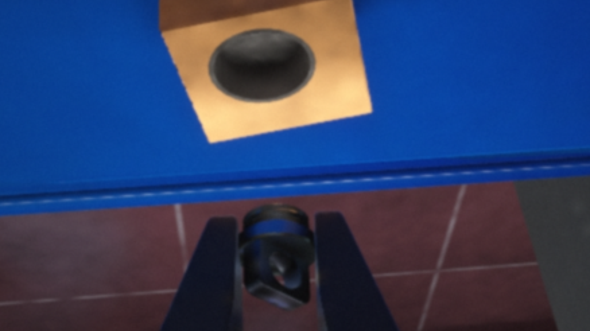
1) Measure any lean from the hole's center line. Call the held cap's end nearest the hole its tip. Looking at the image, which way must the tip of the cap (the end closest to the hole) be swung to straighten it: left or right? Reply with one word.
left

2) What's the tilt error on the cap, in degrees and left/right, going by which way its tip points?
3° right

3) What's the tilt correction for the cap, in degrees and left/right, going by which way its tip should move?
3° left

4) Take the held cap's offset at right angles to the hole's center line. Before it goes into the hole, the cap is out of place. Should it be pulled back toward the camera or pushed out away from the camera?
Pulled back

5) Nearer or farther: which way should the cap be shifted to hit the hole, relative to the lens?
Nearer

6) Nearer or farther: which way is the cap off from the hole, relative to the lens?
Farther
